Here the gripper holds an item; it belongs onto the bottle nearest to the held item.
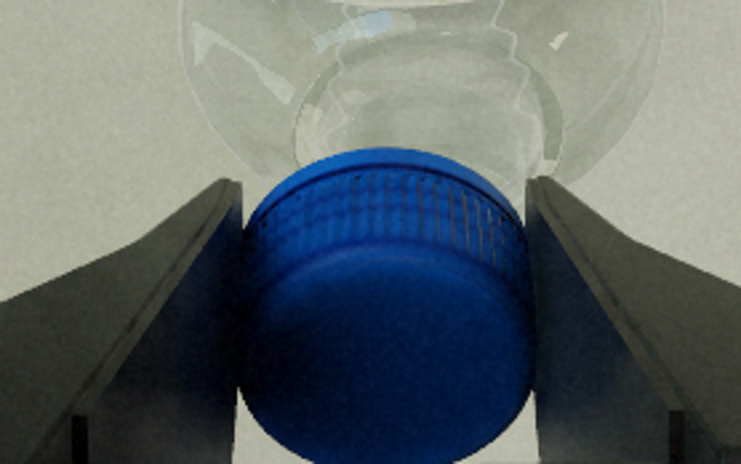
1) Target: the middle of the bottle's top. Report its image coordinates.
x=433, y=238
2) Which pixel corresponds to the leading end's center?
x=384, y=267
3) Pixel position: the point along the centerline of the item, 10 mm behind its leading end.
x=386, y=329
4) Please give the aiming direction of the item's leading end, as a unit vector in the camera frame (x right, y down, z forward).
[-0.03, -0.51, 0.86]
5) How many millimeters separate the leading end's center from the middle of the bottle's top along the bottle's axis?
4.2 mm
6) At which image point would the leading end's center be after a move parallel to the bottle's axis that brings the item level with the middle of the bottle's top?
x=383, y=240
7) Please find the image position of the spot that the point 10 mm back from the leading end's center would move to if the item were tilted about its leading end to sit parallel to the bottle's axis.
x=385, y=334
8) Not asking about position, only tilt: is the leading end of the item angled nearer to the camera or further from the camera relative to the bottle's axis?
further
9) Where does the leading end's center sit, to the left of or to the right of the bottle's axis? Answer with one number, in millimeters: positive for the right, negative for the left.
-5.5
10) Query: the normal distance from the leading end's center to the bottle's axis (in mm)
5.5 mm
